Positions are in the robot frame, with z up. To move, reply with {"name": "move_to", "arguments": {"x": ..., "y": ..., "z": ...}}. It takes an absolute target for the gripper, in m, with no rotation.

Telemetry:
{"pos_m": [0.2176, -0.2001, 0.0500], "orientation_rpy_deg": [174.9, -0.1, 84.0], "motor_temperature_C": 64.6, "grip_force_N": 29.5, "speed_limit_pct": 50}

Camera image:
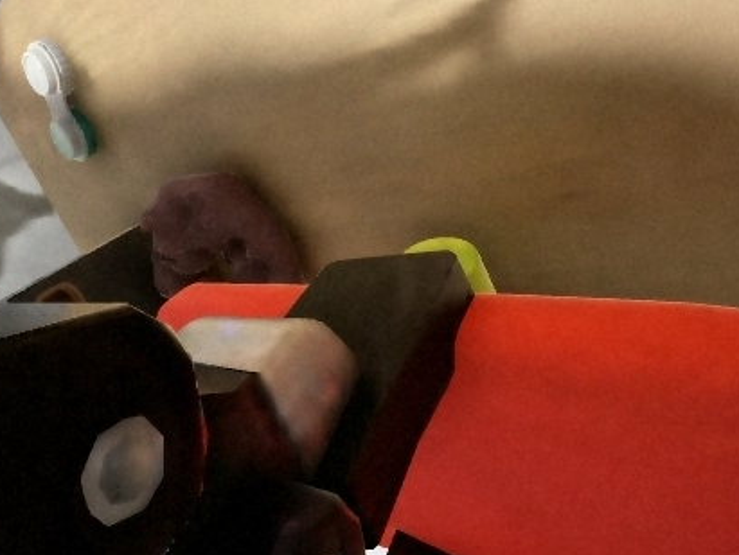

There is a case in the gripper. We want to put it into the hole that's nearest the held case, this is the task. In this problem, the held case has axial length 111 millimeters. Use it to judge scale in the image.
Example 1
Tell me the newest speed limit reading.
50%
